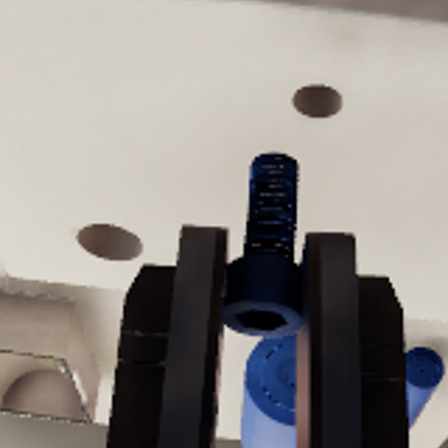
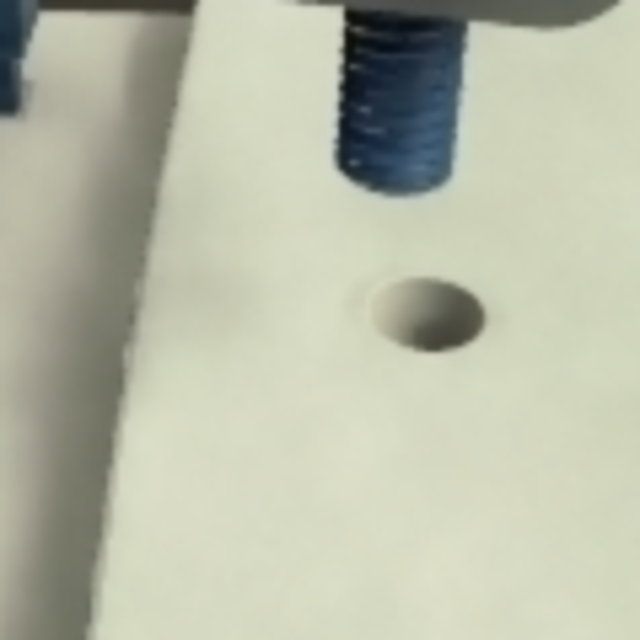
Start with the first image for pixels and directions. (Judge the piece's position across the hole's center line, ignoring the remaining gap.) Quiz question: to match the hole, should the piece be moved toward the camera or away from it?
Away from it

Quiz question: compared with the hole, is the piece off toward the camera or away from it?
Toward it

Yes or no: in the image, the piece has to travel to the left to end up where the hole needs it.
No

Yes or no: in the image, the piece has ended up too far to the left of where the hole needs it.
Yes

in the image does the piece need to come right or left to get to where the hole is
right
